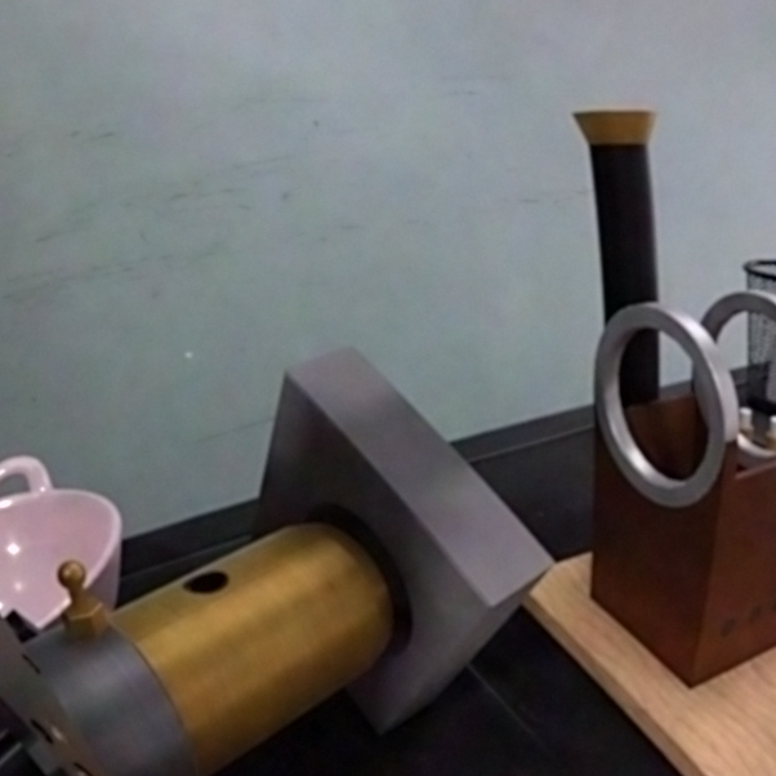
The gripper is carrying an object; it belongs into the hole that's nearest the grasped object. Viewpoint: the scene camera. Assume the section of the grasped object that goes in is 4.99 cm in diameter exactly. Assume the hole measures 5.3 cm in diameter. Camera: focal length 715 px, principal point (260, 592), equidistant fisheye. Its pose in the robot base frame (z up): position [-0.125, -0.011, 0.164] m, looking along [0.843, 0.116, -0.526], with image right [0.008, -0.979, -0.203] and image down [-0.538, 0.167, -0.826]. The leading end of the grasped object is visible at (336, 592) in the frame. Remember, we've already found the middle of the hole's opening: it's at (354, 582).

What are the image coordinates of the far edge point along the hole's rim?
(321, 600)

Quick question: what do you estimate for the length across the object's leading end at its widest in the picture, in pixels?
150 px

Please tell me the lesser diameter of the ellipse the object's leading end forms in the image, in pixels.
90 px

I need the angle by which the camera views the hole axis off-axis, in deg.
61.6°

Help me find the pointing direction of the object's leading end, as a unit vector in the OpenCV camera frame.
[0.75, -0.40, 0.52]

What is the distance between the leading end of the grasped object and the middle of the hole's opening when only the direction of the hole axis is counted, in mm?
5 mm

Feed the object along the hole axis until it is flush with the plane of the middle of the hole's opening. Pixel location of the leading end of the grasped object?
(348, 585)

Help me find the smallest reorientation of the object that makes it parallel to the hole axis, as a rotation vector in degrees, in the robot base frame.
[-4, -3, -9]

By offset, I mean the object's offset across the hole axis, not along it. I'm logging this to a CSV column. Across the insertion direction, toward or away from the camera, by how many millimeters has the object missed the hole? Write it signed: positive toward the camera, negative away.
-4

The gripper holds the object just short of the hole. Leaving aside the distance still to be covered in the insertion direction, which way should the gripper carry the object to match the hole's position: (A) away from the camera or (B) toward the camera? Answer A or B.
B

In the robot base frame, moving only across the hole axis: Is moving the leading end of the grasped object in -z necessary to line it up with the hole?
no

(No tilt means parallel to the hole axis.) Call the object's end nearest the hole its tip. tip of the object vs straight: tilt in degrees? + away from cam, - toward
+10.0°

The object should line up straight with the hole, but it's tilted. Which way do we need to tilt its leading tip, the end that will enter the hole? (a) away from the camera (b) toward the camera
b
